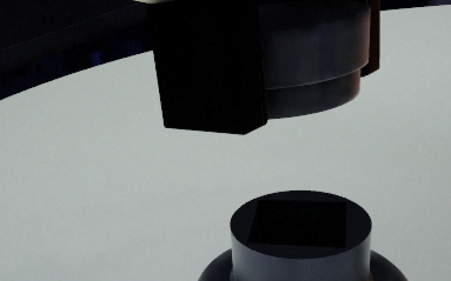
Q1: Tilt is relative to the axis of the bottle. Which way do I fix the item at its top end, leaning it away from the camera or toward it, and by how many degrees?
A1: Toward the camera, 3°
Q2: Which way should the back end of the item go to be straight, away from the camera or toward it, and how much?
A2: Toward the camera, 3 degrees.
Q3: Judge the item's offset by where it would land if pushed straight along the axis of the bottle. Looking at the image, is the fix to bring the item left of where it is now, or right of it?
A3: The fix is to bring it right.
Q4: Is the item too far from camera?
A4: Yes
